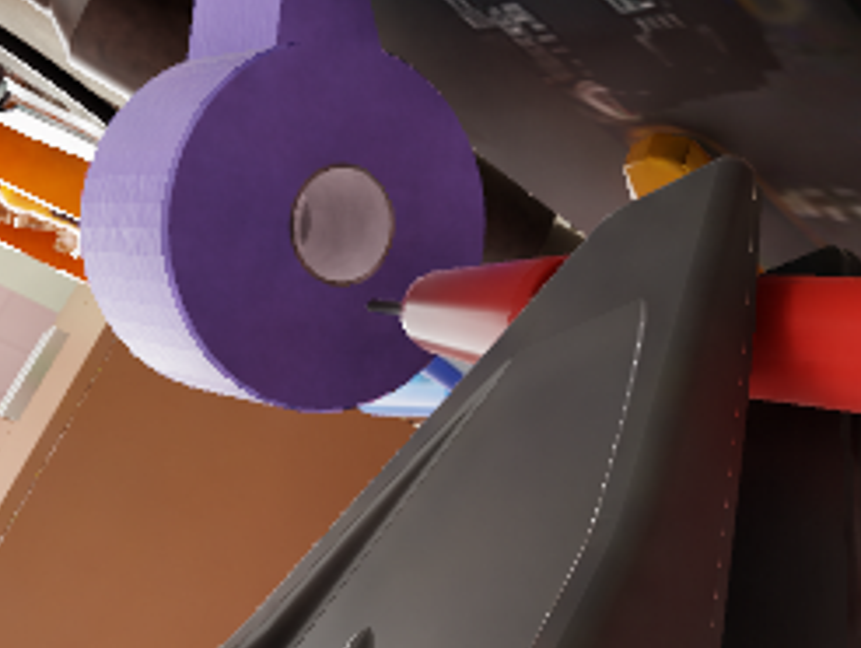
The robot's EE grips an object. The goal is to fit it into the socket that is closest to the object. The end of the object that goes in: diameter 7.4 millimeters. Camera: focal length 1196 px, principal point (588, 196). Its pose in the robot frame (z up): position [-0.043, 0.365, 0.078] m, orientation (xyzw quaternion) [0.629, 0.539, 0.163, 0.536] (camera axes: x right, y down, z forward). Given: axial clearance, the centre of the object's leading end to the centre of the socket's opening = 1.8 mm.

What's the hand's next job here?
Swing the object's tail end 8 degrees farther from the camera, pivoting on its leading end. Move the object 7.9 mm up in the image and 2.3 mm closer to the camera. Then slide it straight in.
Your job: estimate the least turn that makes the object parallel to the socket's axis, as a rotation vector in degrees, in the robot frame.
[-2, -1, -8]
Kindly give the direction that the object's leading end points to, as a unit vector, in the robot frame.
[0.43, -0.90, -0.04]
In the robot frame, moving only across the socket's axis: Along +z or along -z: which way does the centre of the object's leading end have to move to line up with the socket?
-z
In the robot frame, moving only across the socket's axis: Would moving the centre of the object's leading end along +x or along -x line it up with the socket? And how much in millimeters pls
-x, 5.3 mm
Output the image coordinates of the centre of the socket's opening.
(343, 224)
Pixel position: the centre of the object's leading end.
(366, 305)
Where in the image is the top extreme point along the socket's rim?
(348, 168)
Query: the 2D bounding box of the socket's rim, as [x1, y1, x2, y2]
[293, 167, 390, 281]
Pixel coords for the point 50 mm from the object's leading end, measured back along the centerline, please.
(705, 332)
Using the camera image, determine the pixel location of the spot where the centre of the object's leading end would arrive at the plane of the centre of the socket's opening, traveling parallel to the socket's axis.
(356, 304)
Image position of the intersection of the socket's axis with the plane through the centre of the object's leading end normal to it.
(353, 224)
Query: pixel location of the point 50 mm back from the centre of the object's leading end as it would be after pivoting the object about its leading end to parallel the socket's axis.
(777, 352)
